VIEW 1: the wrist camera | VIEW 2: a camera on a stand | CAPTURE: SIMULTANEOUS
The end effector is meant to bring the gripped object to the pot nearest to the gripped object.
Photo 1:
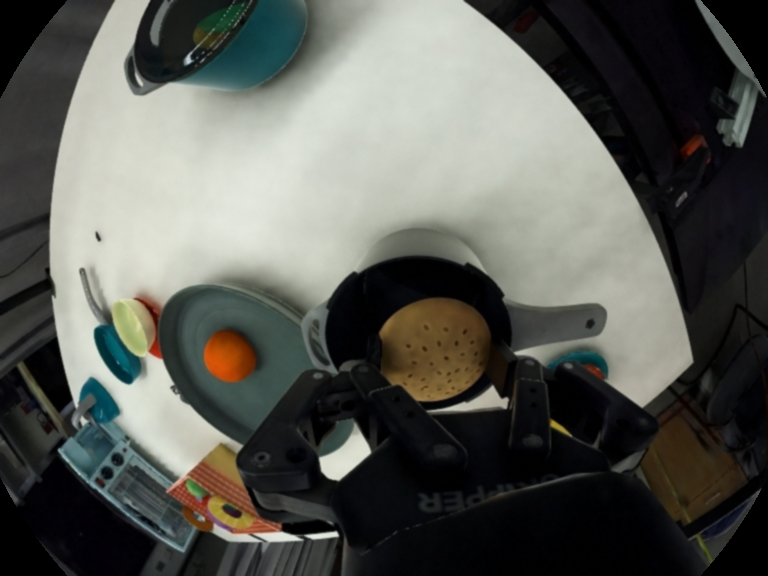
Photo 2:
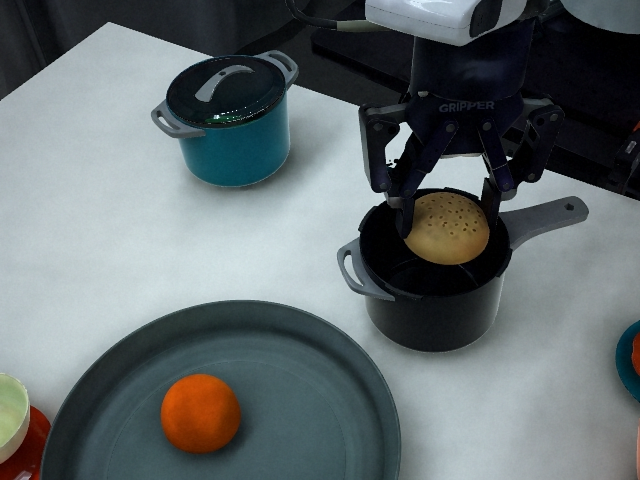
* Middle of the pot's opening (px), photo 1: (417, 347)
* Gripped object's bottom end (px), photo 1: (433, 348)
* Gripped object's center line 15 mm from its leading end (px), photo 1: (435, 365)
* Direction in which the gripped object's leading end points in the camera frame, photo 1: [0.03, -0.42, 0.91]
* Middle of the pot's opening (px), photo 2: (433, 240)
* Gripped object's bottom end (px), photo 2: (444, 232)
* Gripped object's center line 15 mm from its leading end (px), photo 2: (447, 218)
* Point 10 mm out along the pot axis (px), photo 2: (434, 231)
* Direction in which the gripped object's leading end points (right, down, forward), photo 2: [-0.03, 0.68, 0.73]
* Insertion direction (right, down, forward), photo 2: [0.07, 0.67, 0.73]
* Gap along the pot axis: 4 mm
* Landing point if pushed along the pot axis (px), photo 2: (444, 236)
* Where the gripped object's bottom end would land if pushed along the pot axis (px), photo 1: (432, 344)

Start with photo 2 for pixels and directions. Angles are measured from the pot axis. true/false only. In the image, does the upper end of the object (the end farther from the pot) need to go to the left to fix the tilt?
true

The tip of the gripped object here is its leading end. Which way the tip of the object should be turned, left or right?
It should be turned to the right.

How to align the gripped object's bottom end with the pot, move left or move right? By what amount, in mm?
8 mm left

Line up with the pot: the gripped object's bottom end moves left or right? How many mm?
8 mm left

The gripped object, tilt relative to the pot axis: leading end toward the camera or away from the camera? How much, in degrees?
1° toward

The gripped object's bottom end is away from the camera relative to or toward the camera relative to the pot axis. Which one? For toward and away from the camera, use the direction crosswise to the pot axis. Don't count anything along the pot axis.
Away

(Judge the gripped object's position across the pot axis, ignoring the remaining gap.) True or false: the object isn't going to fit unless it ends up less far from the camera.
True
